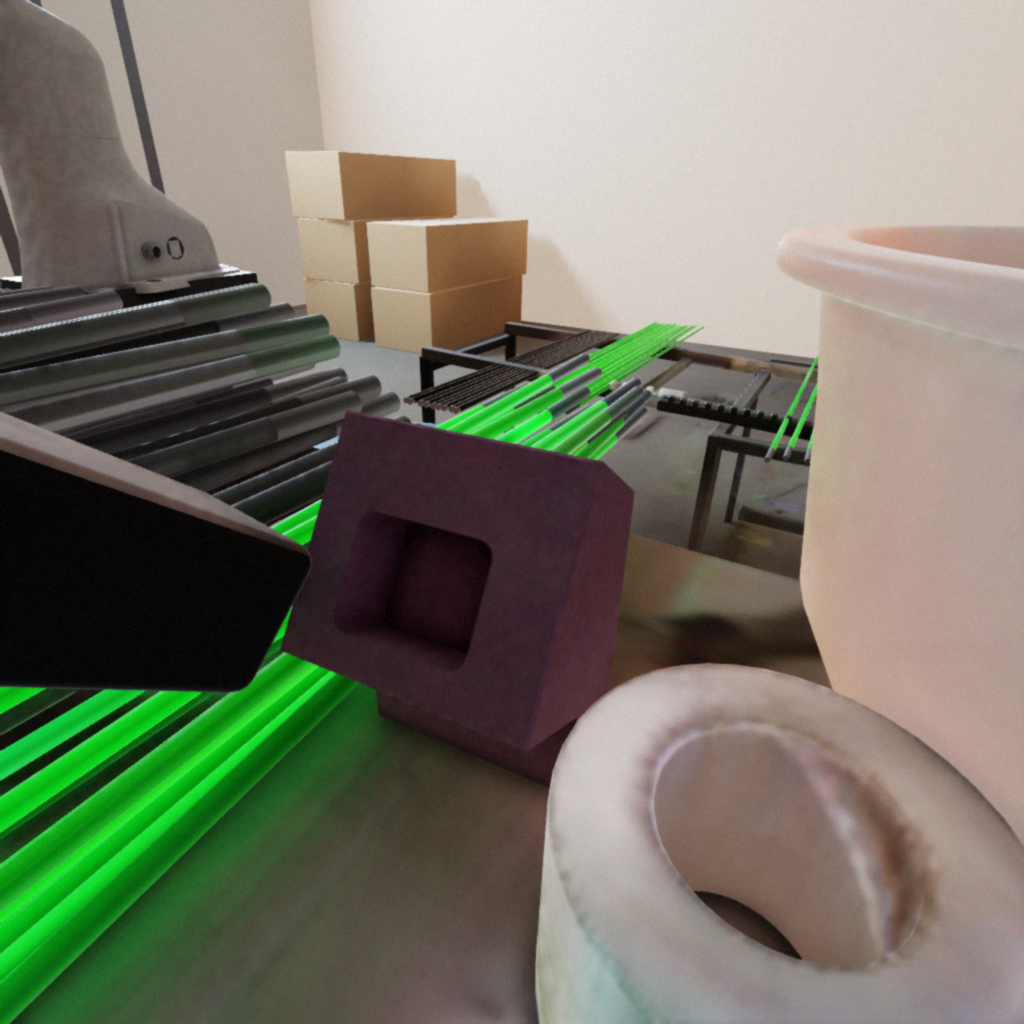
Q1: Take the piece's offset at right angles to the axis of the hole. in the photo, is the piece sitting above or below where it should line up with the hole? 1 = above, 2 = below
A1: 2
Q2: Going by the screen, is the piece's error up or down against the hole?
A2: The error is down on the screen.
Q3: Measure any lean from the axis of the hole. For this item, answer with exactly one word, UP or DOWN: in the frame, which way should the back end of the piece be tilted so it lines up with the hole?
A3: DOWN
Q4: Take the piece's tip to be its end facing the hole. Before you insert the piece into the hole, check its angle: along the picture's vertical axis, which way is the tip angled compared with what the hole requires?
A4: Down
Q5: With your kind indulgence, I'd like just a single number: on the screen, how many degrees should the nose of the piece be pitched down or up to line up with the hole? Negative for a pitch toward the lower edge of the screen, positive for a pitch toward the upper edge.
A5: +9°
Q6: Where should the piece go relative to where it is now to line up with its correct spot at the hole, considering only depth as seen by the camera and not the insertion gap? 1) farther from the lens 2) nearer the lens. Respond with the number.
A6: 2
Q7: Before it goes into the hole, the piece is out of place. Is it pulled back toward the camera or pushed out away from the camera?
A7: Pushed out
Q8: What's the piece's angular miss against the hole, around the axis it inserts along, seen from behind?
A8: 8 degrees clockwise
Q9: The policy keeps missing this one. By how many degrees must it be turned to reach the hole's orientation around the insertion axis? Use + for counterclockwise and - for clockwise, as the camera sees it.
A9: 8°
